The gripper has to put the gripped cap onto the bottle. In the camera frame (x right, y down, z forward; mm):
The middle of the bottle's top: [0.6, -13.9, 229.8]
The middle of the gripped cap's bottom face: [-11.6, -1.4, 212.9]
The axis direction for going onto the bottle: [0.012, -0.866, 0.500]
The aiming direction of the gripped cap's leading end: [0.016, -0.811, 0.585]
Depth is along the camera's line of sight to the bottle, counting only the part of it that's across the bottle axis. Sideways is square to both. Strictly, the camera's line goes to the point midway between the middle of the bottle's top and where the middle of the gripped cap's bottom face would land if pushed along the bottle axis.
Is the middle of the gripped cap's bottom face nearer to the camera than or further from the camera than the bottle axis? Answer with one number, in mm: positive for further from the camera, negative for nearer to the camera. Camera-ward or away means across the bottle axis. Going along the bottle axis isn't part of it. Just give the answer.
-8.0

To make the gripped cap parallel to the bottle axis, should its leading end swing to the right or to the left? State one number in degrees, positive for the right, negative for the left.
0

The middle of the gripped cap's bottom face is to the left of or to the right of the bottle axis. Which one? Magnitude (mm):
Left, 12.3 mm

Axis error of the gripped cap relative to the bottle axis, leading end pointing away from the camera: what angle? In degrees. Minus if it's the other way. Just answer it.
6
